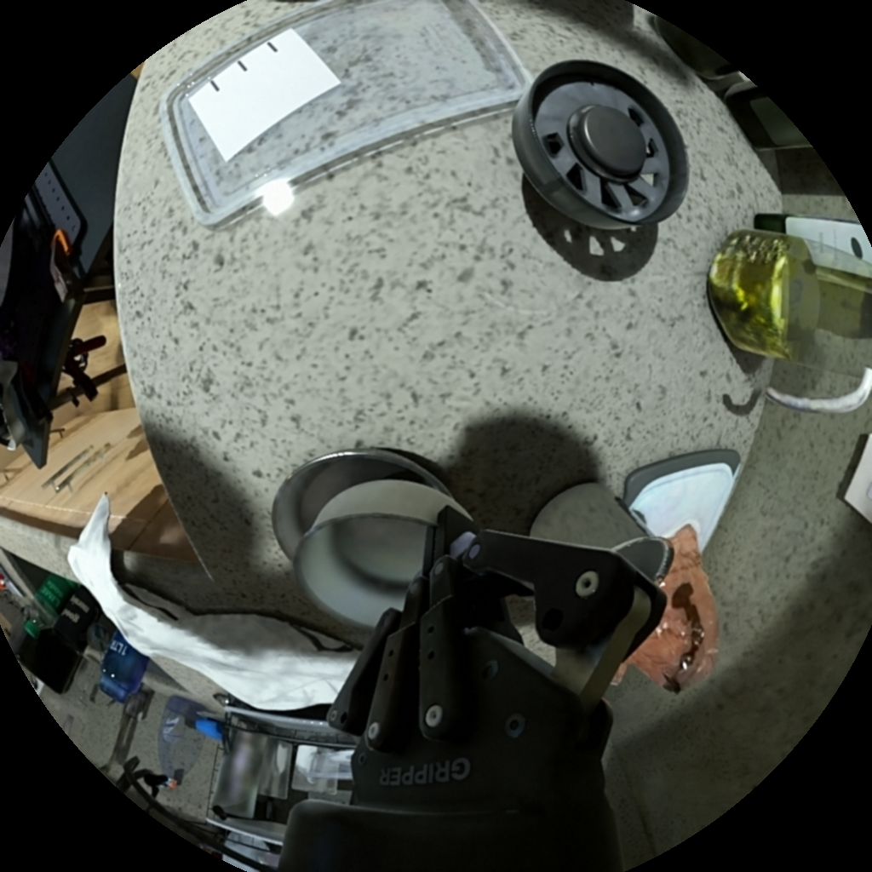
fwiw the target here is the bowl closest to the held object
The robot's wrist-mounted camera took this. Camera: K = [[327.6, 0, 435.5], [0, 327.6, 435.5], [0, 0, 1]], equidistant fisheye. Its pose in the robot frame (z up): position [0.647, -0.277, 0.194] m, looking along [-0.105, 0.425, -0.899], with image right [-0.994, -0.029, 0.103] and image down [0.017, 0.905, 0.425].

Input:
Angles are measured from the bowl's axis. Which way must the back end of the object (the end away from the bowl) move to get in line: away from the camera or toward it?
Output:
Toward it
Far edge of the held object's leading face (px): (395, 580)
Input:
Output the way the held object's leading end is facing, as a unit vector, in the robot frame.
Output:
[-0.12, -0.03, -0.99]
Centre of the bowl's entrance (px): (364, 538)
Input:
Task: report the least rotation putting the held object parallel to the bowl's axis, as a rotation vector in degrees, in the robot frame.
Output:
[2, -7, 0]
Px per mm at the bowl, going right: 1.5
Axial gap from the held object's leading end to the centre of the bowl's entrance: 12 mm
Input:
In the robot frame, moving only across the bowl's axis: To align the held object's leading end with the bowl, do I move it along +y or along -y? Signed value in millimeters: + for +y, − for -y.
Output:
11
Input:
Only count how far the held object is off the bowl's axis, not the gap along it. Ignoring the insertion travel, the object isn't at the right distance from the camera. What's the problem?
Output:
It's too close to the camera.
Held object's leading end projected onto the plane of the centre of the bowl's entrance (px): (398, 525)
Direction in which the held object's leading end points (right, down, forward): [0.02, -0.45, 0.89]
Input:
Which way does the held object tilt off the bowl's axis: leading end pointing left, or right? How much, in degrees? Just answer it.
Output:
Right, 7 deg
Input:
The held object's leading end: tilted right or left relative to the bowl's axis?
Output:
Right
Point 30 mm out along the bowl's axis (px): (361, 570)
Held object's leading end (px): (398, 538)
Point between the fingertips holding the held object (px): (453, 524)
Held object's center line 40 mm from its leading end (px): (391, 587)
